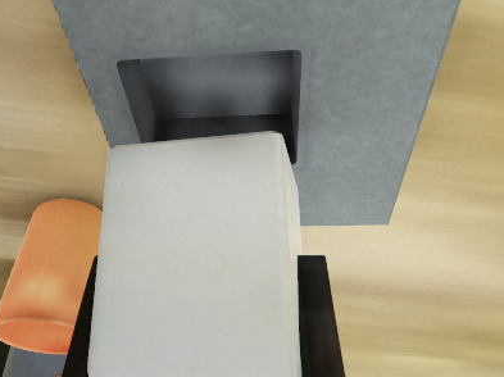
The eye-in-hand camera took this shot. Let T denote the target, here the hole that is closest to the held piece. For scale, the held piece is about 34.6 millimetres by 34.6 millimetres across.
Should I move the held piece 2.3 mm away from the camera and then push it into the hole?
Not yet. Swing the held piece's back end 16° towards the camera, pivoting on its leading end. Roll it 8° clockwise, as seen from its back end. Then make that move, and push it straight in.
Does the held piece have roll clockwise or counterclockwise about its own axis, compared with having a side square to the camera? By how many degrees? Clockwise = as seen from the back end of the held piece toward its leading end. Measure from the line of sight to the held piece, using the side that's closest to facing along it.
14° counterclockwise
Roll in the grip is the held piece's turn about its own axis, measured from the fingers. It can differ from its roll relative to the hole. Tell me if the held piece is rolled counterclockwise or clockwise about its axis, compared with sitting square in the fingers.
counterclockwise
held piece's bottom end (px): [211, 167]
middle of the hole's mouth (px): [215, 118]
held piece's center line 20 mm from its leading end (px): [211, 260]
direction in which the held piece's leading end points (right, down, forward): [0.01, -0.91, 0.42]
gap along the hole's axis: 16.8 mm
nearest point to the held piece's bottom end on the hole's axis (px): [213, 174]
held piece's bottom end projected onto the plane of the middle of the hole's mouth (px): [213, 111]
